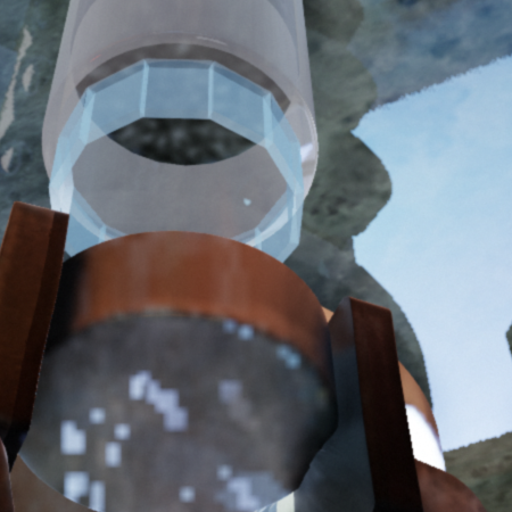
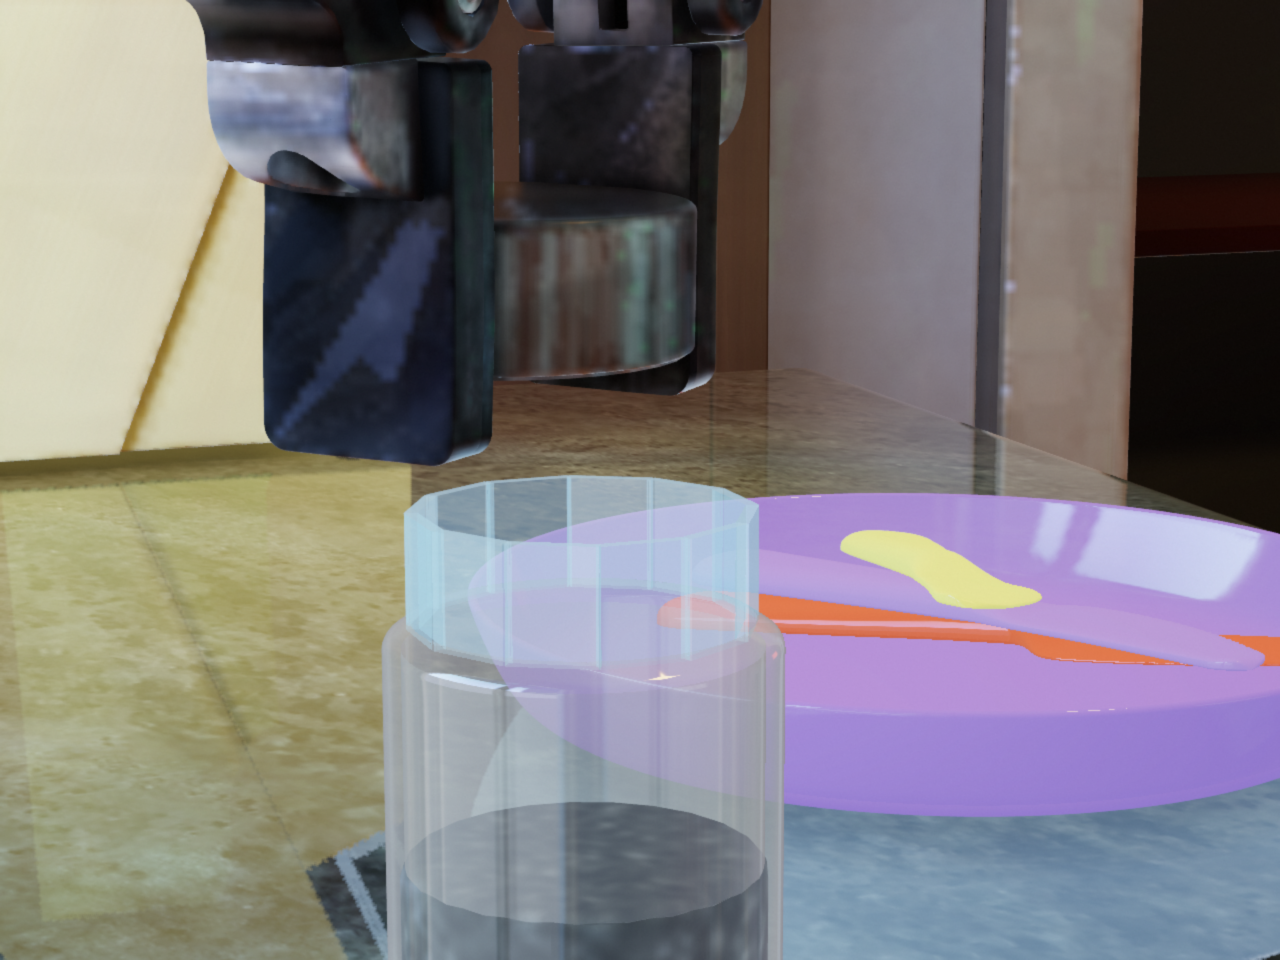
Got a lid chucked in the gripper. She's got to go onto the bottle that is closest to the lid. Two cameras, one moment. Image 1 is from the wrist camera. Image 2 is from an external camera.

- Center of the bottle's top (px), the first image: [177, 216]
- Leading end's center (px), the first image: [176, 347]
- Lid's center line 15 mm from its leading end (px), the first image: [173, 430]
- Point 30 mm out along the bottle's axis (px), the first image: [169, 370]
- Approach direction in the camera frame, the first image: [-0.01, -0.73, 0.69]
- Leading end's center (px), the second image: [487, 348]
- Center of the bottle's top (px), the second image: [582, 508]
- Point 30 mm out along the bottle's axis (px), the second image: [581, 220]
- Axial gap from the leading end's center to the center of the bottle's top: 16.7 mm
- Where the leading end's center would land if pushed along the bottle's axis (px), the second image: [489, 506]
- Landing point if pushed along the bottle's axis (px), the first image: [180, 266]

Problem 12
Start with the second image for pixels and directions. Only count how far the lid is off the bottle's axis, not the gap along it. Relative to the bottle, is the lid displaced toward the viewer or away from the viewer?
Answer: Away from the viewer

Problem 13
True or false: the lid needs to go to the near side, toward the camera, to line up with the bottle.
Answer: True

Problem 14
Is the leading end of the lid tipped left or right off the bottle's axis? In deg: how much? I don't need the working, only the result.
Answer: Left, 1°

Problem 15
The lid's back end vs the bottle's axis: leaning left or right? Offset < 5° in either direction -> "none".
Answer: none
